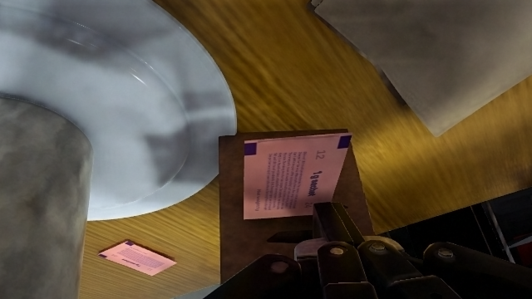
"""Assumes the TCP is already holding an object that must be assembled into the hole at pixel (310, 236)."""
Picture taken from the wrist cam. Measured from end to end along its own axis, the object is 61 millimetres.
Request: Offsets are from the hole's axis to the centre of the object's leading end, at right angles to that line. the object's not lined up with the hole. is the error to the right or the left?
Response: to the left
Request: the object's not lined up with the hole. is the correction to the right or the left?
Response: to the right
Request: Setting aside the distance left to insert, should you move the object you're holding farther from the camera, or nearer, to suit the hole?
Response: Nearer
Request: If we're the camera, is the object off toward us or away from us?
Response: away from us
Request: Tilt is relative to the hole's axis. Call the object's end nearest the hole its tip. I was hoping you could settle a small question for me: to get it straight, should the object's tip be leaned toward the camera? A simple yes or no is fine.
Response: Yes
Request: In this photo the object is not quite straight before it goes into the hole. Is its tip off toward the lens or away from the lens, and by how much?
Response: Away from the lens, 5°
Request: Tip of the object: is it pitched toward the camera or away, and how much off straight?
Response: Away, 5°
